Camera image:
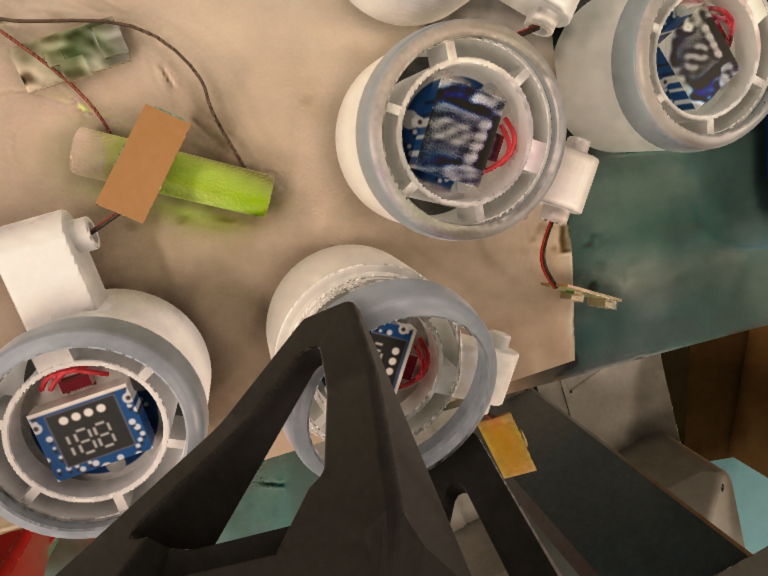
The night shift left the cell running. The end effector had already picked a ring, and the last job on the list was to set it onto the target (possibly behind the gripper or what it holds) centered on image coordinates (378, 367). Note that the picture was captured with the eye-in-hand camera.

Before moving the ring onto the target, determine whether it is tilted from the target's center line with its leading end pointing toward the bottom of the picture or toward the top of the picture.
Up
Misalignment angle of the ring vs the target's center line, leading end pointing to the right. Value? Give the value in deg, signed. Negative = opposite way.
-9
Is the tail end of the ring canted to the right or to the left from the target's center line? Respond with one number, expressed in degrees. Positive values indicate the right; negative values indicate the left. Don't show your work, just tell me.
9
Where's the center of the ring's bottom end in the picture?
(386,379)
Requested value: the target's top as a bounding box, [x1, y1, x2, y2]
[287, 278, 462, 449]
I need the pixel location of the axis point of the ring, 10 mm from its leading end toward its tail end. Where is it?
(401,400)
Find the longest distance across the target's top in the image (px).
180 px
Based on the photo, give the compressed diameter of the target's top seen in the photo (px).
164 px
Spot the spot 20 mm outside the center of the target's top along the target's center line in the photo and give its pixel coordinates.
(396,392)
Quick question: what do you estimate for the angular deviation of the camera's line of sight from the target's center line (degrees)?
24°
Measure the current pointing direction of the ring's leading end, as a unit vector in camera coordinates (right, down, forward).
[-0.38, -0.42, 0.82]
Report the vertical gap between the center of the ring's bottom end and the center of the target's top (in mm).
10.8 mm
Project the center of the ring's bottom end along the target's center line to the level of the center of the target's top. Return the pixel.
(376,366)
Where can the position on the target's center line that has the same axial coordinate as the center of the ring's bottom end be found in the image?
(387,380)
